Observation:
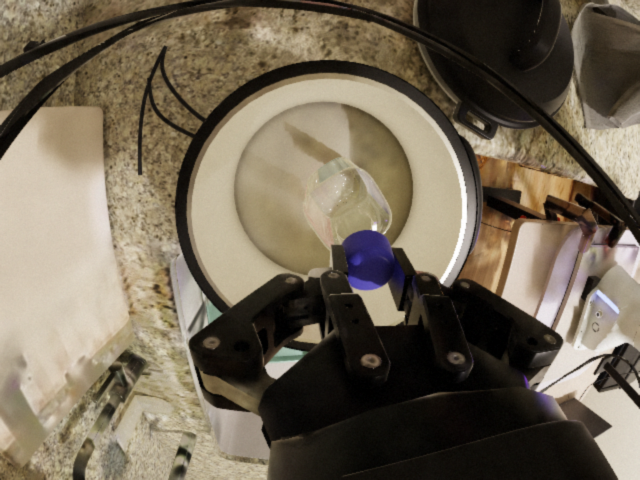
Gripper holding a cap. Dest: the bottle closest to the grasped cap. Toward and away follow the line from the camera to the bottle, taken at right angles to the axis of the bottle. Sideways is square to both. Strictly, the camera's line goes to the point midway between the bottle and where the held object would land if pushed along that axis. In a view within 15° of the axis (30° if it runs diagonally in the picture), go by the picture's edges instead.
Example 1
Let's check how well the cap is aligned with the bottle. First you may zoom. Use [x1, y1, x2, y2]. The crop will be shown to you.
[290, 190, 410, 310]
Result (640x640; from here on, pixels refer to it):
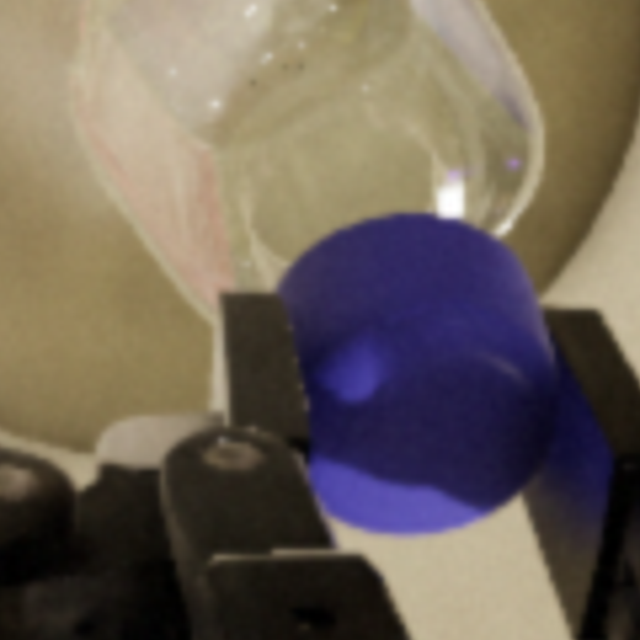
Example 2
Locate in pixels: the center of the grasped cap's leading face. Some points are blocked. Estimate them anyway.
(400, 329)
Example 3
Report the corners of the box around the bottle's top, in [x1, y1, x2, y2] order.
[249, 126, 463, 329]
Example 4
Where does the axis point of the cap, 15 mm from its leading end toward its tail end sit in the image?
(418, 414)
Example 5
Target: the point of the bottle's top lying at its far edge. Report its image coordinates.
(395, 321)
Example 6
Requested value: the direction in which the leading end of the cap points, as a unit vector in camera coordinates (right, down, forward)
[0.00, -0.56, 0.83]
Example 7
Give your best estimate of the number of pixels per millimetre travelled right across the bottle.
8.4
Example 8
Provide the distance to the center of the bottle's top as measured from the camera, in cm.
18.5 cm
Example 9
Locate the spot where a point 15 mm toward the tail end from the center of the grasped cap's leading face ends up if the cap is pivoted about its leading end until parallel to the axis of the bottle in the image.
(424, 386)
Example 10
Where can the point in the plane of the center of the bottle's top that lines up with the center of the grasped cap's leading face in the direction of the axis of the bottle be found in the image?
(381, 283)
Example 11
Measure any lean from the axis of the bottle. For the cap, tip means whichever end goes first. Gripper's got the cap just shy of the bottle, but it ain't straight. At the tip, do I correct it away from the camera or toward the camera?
Away
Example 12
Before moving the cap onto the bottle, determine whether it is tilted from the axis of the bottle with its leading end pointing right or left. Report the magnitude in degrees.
Right, 6°
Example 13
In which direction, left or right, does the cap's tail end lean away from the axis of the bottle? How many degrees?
Left, 6°
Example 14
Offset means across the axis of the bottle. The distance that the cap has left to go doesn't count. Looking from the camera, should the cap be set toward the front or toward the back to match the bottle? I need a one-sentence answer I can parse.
It should be set toward the front.
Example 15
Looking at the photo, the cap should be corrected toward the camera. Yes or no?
Yes
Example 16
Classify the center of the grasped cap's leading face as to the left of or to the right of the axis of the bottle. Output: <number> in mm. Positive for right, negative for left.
0.2
